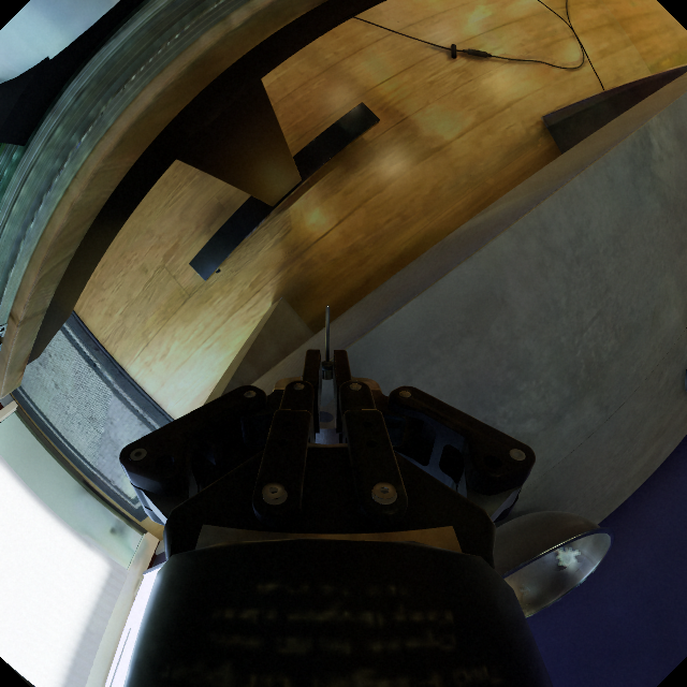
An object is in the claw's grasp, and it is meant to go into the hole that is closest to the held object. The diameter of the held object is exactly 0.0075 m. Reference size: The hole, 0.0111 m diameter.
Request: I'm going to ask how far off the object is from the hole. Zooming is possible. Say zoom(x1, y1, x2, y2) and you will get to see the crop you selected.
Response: zoom(250, 330, 380, 460)
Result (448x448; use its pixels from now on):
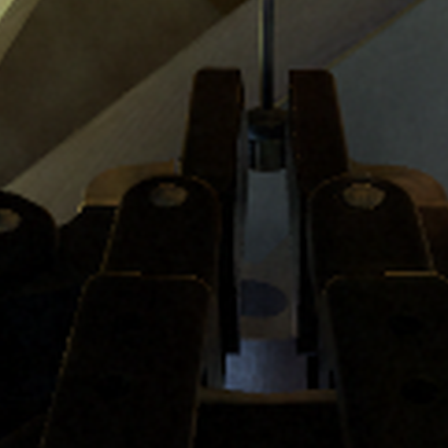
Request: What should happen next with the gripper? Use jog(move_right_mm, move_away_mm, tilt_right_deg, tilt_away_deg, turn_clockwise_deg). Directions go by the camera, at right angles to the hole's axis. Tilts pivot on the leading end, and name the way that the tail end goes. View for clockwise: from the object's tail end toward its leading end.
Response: jog(0.8, -3.1, 7, 2, 0)
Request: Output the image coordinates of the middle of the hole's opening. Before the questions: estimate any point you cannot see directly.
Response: (253, 298)
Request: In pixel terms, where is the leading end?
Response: (266, 163)
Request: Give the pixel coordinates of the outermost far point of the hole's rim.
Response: (255, 280)
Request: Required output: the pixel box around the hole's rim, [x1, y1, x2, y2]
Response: [218, 280, 288, 317]
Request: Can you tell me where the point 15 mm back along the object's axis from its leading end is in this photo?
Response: (266, 71)
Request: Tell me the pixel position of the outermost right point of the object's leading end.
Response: (290, 164)
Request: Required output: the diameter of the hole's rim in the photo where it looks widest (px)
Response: 71
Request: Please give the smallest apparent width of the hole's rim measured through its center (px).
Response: 37
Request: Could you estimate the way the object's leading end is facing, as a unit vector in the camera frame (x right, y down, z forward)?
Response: [-0.03, 0.94, 0.35]
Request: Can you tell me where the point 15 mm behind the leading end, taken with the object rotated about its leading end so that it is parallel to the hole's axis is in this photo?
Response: (278, 71)
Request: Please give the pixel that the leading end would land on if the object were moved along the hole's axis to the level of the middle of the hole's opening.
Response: (249, 287)
